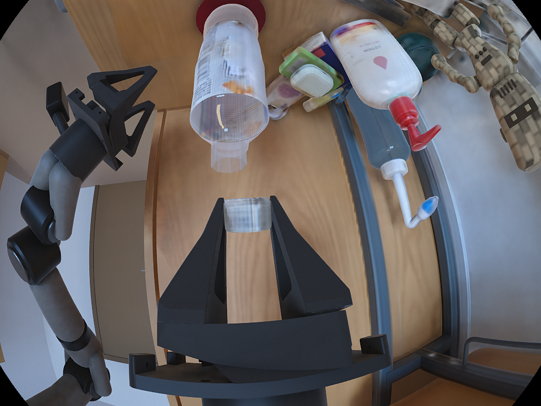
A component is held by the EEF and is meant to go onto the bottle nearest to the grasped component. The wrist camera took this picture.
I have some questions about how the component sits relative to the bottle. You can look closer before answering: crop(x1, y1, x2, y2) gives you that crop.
crop(180, 130, 320, 270)
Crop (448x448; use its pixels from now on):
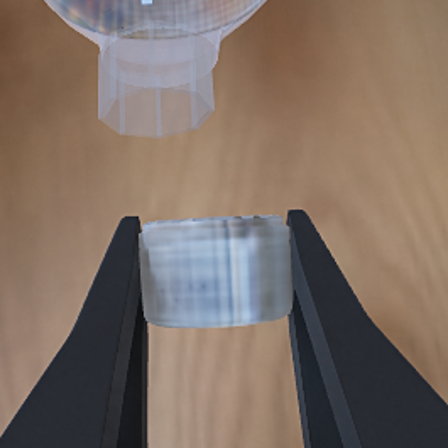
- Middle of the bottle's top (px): (155, 114)
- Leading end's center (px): (212, 218)
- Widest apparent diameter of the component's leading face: 141 px
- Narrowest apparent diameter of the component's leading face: 4 px
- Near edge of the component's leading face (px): (215, 216)
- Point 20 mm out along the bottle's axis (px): (159, 205)
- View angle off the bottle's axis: 63°
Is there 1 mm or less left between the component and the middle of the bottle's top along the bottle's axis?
No
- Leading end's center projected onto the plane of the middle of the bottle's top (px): (205, 106)
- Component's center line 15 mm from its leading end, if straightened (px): (219, 295)
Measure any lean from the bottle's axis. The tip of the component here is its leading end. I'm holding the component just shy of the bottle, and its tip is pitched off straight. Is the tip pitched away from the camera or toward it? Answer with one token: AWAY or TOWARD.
TOWARD
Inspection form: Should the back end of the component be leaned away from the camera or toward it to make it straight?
The back end should be leaned 16° toward the camera.
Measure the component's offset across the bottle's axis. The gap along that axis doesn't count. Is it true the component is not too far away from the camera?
Yes
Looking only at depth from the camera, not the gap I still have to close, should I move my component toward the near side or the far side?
Toward the far side.
